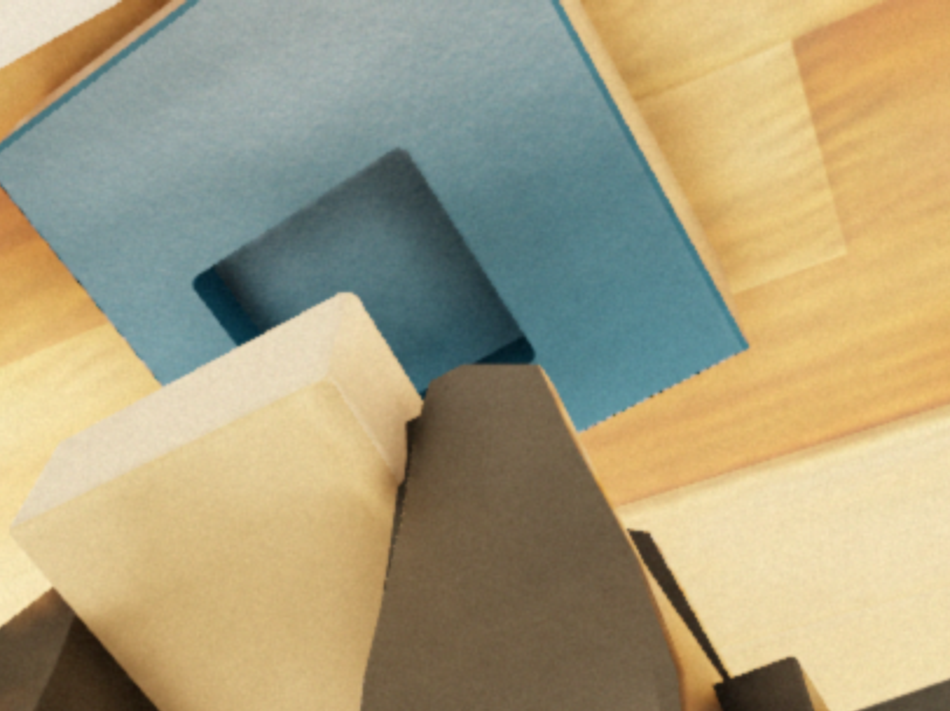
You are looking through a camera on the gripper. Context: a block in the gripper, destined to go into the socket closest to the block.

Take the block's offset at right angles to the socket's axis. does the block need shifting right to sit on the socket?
yes

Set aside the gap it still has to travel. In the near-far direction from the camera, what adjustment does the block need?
Move it farther from the camera.

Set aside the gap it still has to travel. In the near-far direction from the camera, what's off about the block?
It's too near the camera.

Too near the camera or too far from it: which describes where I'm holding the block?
Too near the camera.

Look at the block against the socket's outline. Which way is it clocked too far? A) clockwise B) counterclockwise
A

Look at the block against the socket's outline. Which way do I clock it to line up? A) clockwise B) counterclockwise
B
